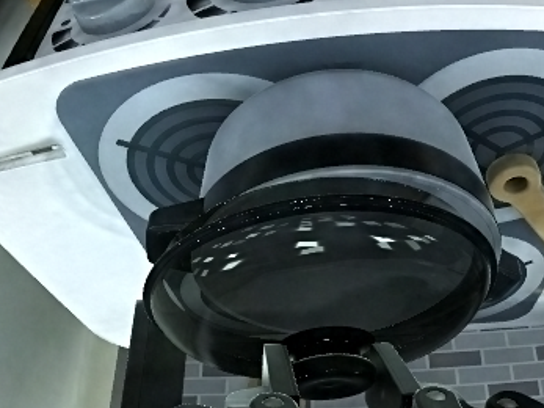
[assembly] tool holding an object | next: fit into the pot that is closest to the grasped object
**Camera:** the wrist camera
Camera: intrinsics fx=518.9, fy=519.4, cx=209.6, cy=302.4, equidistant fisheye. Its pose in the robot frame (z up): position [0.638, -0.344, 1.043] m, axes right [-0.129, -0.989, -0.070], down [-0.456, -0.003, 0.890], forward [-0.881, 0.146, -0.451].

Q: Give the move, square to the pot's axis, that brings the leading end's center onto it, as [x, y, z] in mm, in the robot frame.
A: [-21.7, -12.9, 0.0]

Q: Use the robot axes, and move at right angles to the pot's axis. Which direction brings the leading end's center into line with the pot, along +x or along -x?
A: -x

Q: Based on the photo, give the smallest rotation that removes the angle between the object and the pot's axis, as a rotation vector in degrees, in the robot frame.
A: [-3, 1, 0]

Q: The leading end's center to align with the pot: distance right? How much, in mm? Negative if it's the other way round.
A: 10.5

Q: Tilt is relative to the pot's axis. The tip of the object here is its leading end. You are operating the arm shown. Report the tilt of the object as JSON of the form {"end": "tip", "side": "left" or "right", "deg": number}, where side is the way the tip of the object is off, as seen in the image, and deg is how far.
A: {"end": "tip", "side": "left", "deg": 3}

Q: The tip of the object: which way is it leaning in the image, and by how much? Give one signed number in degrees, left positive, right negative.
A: 3°

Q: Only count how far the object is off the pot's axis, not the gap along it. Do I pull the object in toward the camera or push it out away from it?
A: Push it out away from the camera, 22.9 mm.

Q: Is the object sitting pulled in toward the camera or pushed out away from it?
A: Pulled in toward the camera, 22.9 mm.

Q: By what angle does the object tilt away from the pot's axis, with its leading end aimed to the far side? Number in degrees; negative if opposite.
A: -1
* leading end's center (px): [319, 279]
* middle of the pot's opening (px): [347, 275]
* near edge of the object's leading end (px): [307, 177]
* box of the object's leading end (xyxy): [160, 175, 475, 340]
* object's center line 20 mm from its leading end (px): [325, 333]
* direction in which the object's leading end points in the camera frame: [0.01, -0.89, 0.45]
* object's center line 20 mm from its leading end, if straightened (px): [321, 332]
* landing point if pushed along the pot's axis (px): [318, 245]
